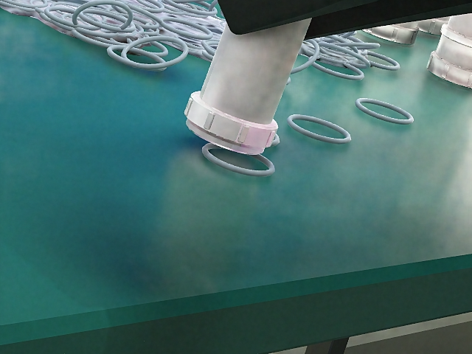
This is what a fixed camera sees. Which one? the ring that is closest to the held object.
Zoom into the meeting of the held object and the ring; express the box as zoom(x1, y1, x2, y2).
zoom(110, 0, 370, 260)
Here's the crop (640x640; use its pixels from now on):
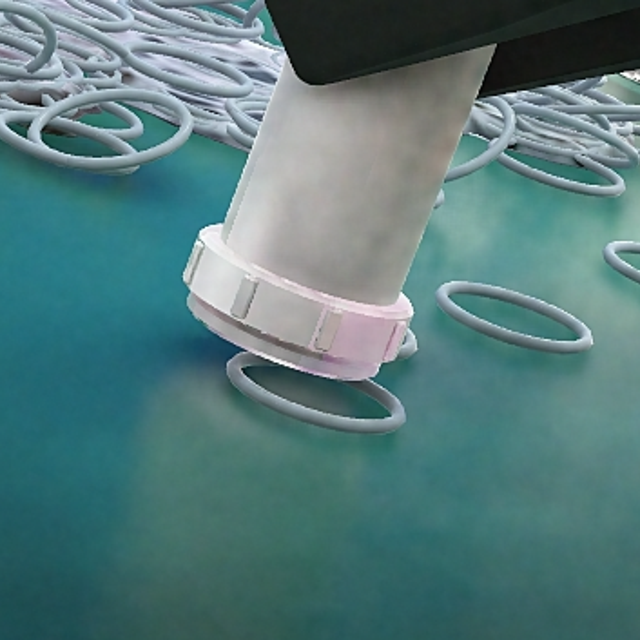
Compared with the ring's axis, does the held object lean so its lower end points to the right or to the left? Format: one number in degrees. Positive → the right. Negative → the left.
-4
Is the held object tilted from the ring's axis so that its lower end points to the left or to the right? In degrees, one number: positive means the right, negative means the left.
-4
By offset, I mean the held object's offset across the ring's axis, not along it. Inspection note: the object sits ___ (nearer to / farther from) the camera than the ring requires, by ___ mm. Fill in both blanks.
Farther from, 5.3 mm
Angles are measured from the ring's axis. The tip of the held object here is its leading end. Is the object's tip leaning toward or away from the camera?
It's leaning toward the camera.
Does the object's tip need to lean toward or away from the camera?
It needs to lean away from the camera.
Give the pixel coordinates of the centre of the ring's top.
[318, 385]
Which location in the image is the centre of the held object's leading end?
[280, 340]
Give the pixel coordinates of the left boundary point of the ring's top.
[228, 358]
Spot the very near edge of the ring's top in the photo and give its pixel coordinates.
[310, 412]
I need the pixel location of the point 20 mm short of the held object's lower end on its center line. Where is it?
[334, 200]
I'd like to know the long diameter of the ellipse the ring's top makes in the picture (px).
188
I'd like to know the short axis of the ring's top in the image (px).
53
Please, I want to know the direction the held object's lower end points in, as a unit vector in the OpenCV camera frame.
[-0.35, 0.91, 0.24]
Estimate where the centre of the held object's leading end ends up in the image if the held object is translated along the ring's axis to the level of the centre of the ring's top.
[274, 360]
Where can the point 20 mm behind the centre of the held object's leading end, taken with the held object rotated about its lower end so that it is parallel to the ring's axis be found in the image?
[324, 198]
